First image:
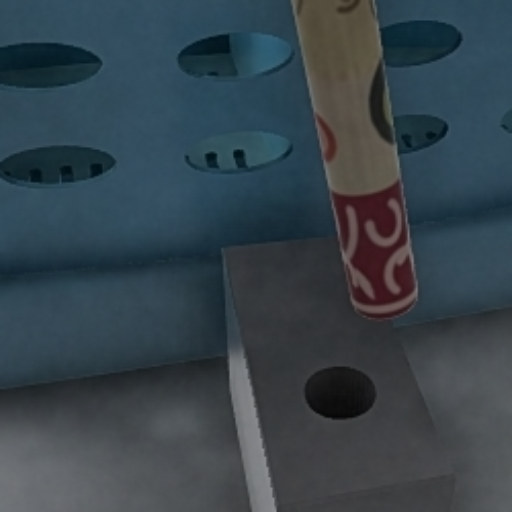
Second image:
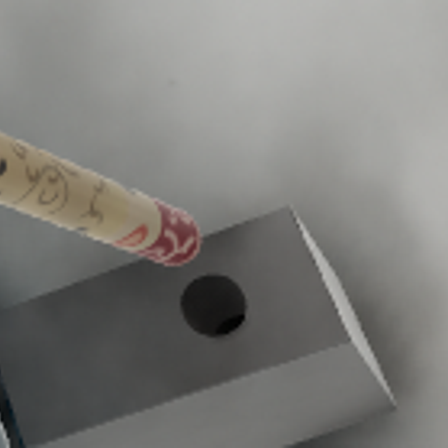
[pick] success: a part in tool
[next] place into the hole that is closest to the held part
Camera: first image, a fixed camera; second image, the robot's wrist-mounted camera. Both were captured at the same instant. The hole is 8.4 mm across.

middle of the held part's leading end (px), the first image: (386,304)
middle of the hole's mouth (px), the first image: (340,392)
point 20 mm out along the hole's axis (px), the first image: (347,256)
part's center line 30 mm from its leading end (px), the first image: (339,35)
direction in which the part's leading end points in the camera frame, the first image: [0.15, 0.84, 0.53]
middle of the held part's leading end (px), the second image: (176,238)
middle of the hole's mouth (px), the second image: (213,305)
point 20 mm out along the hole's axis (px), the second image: (171,252)
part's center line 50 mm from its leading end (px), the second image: (22,177)
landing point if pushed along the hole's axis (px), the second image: (202,273)
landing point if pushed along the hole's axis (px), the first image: (378,388)
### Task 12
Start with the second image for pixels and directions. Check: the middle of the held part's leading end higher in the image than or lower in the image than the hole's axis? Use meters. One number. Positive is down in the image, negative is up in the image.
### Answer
-0.0046
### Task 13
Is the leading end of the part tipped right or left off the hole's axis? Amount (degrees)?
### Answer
right, 7°
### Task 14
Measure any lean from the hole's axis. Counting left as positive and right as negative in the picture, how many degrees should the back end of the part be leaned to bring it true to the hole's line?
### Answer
-7°
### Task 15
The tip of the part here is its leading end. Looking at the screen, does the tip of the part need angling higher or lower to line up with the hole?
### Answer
Lower
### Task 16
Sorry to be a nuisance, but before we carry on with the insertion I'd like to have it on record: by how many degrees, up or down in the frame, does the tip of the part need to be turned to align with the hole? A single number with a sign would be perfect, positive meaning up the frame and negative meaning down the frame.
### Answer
-11°
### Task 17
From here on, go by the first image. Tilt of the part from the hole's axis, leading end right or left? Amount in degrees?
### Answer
right, 12°
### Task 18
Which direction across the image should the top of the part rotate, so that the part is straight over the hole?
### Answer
Right
